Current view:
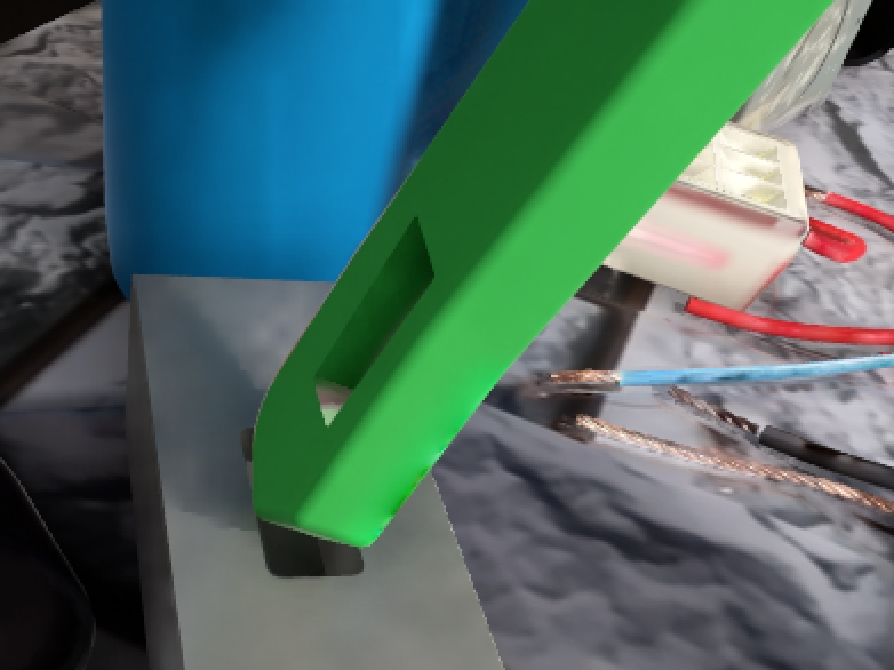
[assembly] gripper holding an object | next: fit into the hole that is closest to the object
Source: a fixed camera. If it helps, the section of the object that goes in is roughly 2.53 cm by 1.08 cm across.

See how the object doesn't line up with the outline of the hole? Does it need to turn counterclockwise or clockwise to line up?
counterclockwise
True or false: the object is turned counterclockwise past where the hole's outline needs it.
False
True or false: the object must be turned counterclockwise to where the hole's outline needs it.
True
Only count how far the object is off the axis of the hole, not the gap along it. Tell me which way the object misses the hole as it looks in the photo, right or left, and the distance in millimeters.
Left, 1.6 millimeters
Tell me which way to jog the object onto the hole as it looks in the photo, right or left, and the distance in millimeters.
Right, 1.6 millimeters
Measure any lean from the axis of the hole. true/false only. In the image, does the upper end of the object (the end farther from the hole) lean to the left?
false
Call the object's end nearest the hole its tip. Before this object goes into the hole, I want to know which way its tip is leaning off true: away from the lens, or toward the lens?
Toward the lens
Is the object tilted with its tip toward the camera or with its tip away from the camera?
It's tilted 5° with its tip toward the camera.
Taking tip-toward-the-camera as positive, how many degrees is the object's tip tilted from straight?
5 degrees
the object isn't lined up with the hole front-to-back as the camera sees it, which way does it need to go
back, away from the camera
